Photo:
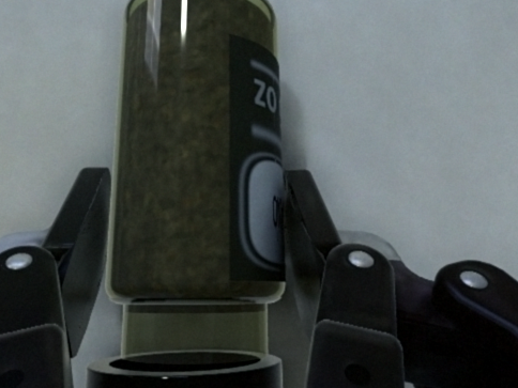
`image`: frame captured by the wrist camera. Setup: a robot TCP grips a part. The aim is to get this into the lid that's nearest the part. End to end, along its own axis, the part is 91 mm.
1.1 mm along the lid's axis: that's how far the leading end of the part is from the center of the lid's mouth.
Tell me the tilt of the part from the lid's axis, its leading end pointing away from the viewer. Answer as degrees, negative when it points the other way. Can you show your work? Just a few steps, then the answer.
Leading end at (195, 354)
50 mm back along its center line: (198, 152)
If it were straight, that would be at (196, 152)
The difference has a component of 0.0 px away from the viewer
At about 1.05 px/mm, that's 0.0 / 1.05 = 0.0 mm
Its back end leans asin(0.0 / 50) = 0° that way
So: 0

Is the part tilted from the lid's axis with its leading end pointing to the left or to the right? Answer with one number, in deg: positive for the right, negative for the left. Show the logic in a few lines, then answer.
Leading end at (195, 354)
50 mm back along its center line: (198, 152)
If it were straight, that would be at (196, 152)
The difference has a component of 2.3 px to the right
At about 3.79 px/mm, that's 2.3 / 3.79 = 0.6 mm
Its back end leans asin(0.6 / 50) = 1° that way, so its leading end points to the left
So: -1

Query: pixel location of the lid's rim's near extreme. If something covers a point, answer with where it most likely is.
(185, 371)

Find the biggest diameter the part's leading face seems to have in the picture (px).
147

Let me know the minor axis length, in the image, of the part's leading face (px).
17

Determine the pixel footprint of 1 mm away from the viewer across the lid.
0.6

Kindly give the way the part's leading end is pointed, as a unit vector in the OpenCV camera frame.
[0.01, 0.96, -0.26]

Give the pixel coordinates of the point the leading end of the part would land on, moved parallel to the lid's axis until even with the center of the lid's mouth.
(195, 359)

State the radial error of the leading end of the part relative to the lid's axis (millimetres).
2.7

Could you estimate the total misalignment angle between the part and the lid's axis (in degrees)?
1
